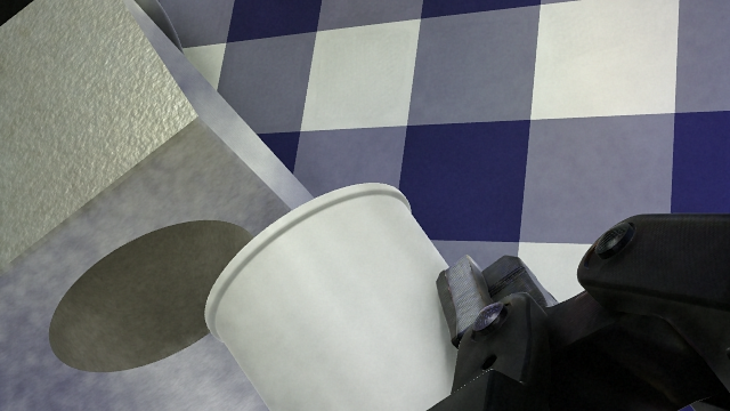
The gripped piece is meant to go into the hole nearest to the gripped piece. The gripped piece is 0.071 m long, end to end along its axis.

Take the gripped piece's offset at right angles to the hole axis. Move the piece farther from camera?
Yes
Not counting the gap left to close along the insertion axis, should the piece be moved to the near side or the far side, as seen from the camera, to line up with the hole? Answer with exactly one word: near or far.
far
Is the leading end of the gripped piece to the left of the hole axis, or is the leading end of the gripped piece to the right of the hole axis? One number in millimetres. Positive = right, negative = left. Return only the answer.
29.8
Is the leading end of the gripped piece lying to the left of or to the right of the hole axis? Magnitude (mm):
right, 29.8 mm
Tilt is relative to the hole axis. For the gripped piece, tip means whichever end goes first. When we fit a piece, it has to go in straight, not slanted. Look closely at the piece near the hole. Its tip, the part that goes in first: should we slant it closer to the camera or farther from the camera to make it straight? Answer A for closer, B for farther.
B
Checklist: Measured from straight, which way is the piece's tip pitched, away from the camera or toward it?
The tip is pitched 4° toward the camera.
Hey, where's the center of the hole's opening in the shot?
(160,300)
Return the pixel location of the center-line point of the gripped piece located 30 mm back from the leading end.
(392,387)
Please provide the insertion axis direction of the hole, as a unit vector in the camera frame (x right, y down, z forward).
[-0.51, -0.68, 0.52]
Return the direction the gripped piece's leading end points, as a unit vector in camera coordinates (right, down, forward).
[-0.53, -0.71, 0.46]
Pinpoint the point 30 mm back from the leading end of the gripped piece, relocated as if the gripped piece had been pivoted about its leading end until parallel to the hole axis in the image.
(389,384)
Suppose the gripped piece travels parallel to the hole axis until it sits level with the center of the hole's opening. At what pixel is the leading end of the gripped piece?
(264,196)
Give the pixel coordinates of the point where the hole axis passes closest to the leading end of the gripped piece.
(197,371)
